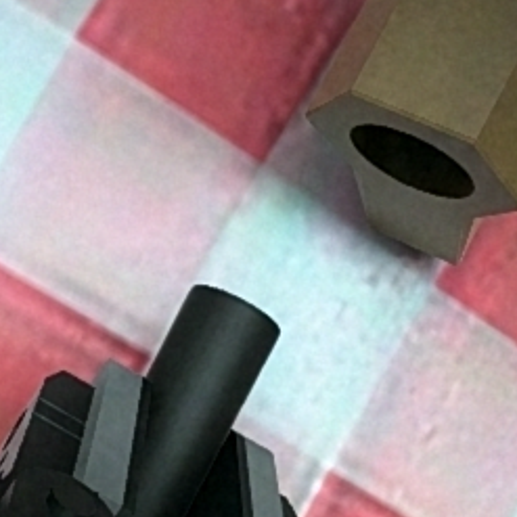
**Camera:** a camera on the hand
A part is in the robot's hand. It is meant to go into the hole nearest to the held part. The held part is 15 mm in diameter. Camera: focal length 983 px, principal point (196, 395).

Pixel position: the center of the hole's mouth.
(411, 162)

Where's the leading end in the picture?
(235, 310)

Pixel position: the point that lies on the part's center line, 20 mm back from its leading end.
(174, 429)

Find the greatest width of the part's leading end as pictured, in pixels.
101

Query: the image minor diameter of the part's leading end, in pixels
26

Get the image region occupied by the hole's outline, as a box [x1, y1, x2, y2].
[350, 124, 474, 198]

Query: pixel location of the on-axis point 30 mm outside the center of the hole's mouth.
(317, 338)

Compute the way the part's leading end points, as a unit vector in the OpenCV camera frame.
[0.45, -0.88, 0.16]

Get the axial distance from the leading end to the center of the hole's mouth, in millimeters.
32.0

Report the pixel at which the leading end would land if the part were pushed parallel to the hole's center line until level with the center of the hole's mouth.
(337, 121)

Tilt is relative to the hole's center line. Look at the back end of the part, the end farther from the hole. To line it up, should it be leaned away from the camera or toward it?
Away

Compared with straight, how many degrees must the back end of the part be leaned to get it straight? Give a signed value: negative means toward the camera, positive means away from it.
+7°
